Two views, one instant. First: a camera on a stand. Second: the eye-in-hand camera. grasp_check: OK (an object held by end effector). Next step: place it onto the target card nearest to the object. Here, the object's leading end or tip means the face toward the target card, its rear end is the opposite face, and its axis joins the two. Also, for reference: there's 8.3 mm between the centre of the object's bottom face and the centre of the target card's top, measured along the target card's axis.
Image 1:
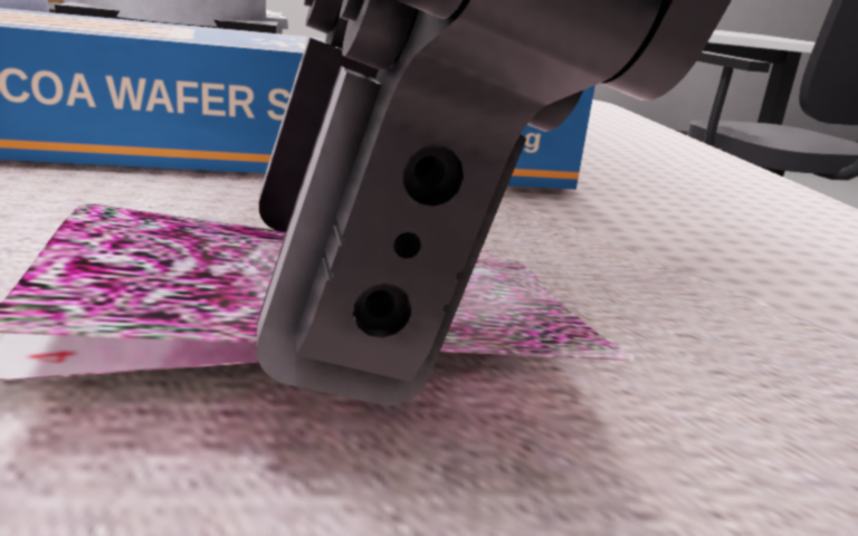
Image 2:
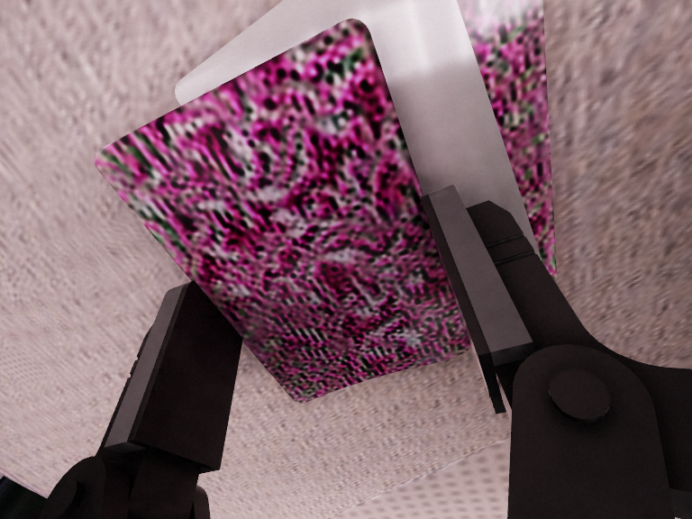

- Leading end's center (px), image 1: x=324, y=287
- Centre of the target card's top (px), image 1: x=273, y=287
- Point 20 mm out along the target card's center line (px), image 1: x=275, y=187
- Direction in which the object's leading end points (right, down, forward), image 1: [-0.18, 0.94, 0.28]
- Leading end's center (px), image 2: x=321, y=269
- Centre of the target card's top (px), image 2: x=382, y=201
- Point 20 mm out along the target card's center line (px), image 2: x=383, y=241
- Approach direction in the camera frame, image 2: [0.07, -0.53, 0.85]
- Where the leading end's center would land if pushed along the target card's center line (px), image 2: x=325, y=252
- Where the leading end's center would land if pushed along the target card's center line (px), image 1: x=322, y=331
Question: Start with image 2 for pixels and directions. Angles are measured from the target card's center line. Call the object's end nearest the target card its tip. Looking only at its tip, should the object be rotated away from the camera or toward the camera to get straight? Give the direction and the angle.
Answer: Away from the camera, 3°
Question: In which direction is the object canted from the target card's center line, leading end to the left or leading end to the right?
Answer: Left
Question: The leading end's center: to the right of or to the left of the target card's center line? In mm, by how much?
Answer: Left, 12.4 mm
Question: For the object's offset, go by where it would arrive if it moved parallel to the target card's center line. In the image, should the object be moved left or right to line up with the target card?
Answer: Right
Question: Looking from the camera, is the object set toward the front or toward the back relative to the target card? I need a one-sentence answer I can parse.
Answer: It is set toward the back.
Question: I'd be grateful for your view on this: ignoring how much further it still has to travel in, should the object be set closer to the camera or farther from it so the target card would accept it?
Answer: closer
